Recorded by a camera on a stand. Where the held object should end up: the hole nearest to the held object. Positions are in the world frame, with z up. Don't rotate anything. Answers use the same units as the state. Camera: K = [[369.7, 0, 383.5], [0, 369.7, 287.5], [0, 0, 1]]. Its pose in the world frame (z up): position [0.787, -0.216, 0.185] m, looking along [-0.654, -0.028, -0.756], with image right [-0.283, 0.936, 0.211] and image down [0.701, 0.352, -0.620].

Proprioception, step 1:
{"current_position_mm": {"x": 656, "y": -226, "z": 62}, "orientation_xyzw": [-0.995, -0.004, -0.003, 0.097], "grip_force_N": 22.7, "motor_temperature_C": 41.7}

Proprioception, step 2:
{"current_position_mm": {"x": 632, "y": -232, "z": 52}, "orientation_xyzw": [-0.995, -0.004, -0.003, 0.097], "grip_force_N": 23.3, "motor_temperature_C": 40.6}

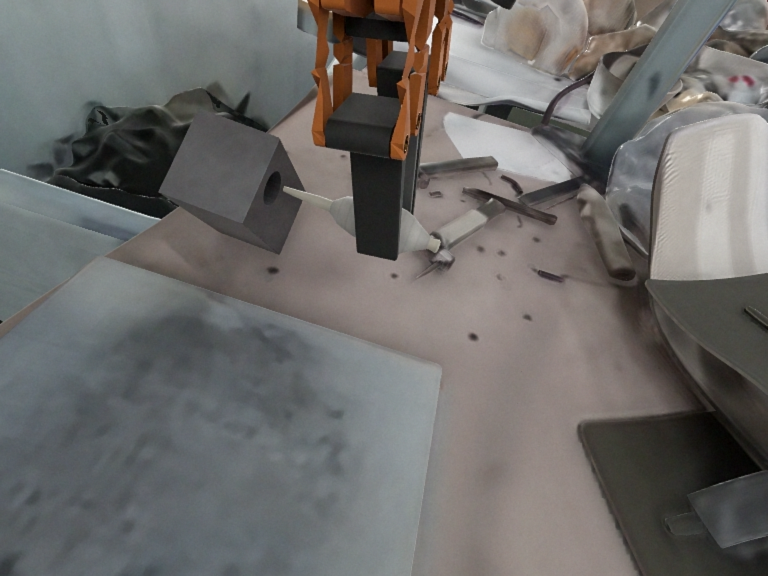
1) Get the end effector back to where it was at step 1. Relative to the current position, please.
{"x": 24, "y": 6, "z": 10}
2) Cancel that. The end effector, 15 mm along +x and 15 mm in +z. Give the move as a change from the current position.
{"x": 15, "y": 0, "z": 15}
